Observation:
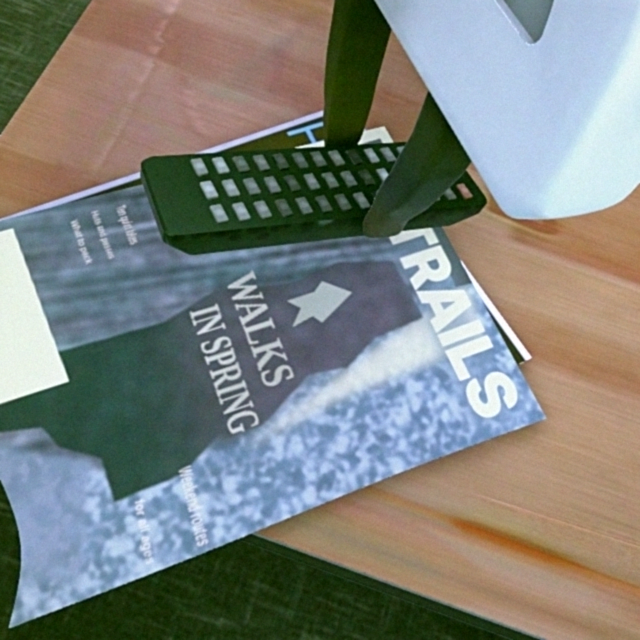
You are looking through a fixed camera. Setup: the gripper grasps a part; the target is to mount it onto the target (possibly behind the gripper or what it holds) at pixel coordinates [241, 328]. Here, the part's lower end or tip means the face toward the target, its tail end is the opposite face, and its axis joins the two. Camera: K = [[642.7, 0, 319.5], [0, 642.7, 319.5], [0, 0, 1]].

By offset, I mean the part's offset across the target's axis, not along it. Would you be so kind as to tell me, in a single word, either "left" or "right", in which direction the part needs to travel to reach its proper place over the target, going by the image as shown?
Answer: left

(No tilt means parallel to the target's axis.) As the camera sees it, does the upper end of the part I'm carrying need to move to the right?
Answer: No

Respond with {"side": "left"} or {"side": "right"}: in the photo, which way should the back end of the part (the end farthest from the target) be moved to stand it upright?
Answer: {"side": "left"}

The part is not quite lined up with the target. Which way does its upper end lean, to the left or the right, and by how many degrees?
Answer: To the right, 9°

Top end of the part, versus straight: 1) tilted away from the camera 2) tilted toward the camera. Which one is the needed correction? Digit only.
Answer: 2

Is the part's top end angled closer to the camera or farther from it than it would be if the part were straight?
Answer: It's angled farther from the camera.

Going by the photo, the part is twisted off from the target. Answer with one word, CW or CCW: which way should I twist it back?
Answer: CCW

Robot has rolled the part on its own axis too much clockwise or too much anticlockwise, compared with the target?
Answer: clockwise

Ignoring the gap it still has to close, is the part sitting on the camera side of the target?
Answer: No

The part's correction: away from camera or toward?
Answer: Toward the camera.
